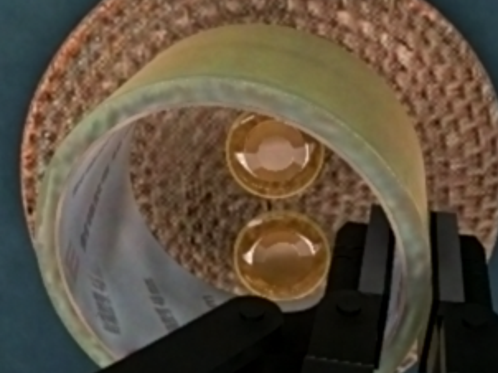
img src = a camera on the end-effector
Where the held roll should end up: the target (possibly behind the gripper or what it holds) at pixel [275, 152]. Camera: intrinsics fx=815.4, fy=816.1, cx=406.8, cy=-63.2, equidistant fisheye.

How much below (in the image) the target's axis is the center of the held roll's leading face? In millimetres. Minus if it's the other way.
4
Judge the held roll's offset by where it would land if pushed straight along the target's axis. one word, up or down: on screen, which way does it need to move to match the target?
up
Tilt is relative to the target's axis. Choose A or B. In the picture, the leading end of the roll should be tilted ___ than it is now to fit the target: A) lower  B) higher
A
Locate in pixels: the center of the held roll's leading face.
(262, 181)
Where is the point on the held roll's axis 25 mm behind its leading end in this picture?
(246, 219)
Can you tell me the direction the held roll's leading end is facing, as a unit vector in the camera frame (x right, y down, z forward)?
[0.00, -0.10, 0.99]
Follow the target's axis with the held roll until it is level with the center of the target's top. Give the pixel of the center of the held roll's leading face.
(260, 164)
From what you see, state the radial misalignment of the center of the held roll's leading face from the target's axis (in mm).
6
